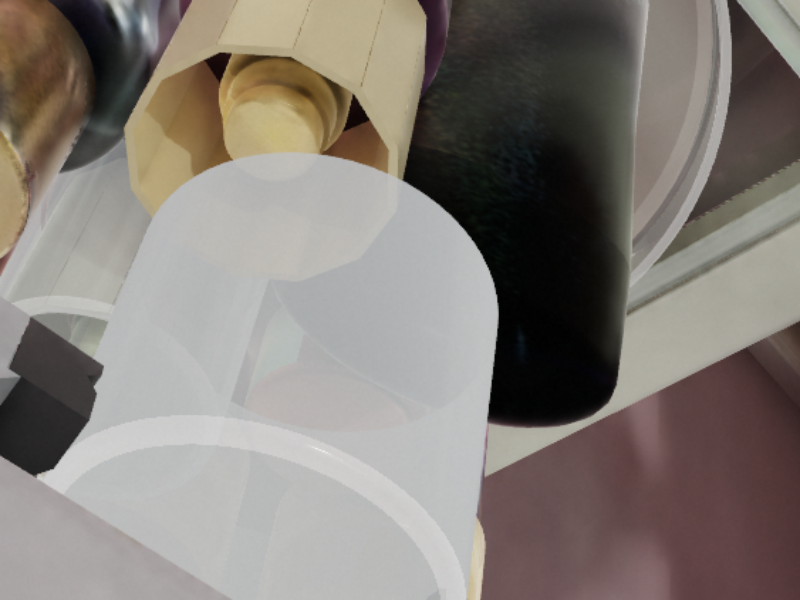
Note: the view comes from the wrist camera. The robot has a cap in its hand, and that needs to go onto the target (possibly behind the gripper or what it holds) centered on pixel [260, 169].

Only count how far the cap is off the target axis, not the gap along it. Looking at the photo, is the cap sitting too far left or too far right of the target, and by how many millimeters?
Too far right, 13.1 mm
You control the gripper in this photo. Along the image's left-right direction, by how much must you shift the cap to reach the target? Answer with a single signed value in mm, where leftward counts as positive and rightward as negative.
+13.1 mm
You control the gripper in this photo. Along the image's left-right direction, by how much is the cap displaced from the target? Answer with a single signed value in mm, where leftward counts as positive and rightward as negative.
-13.1 mm
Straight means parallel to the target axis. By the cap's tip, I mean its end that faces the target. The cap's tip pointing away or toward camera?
toward
